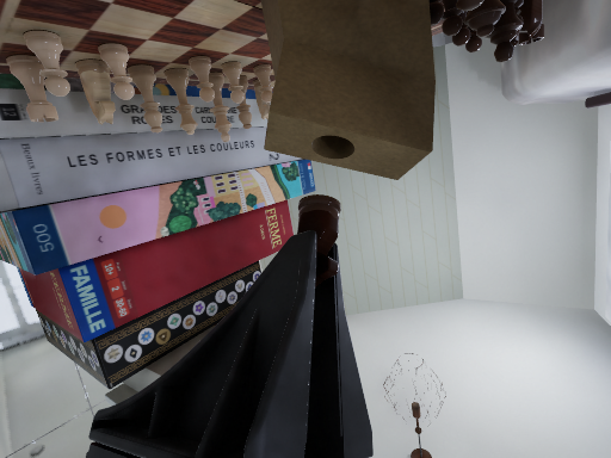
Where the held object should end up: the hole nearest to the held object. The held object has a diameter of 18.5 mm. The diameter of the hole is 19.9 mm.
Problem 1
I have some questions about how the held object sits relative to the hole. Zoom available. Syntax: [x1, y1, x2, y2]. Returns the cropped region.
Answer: [230, 110, 400, 280]
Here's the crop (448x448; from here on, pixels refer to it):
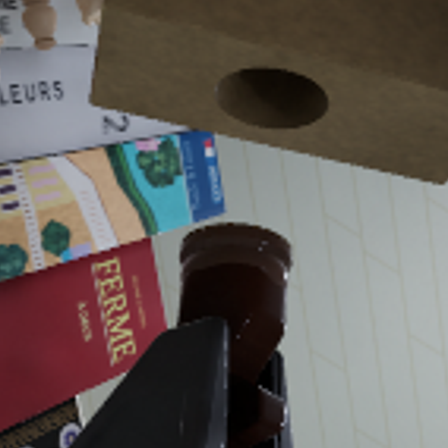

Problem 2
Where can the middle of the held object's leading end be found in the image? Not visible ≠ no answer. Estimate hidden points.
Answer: (236, 250)

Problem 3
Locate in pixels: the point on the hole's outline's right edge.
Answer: (328, 107)

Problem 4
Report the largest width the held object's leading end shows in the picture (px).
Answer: 112 px

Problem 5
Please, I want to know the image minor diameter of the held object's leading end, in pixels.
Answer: 52 px

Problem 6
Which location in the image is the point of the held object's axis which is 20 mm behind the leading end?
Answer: (229, 364)

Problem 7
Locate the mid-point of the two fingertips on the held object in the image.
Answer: (222, 343)

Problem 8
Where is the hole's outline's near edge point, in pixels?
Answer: (275, 68)

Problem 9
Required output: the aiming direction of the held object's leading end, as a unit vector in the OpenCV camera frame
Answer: [0.07, -0.92, 0.40]

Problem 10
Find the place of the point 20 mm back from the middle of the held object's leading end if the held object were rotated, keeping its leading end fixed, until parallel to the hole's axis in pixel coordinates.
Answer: (219, 367)

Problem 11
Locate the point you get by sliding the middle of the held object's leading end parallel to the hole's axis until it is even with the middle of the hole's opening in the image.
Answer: (258, 98)

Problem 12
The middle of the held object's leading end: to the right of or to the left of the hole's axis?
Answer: Left

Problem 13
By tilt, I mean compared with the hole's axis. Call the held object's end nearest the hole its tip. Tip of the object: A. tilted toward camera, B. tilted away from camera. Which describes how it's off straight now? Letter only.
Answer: B

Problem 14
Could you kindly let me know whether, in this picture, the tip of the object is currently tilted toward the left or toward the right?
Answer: The tip is tilted toward the left.

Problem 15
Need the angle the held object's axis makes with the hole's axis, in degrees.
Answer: 8.3 deg
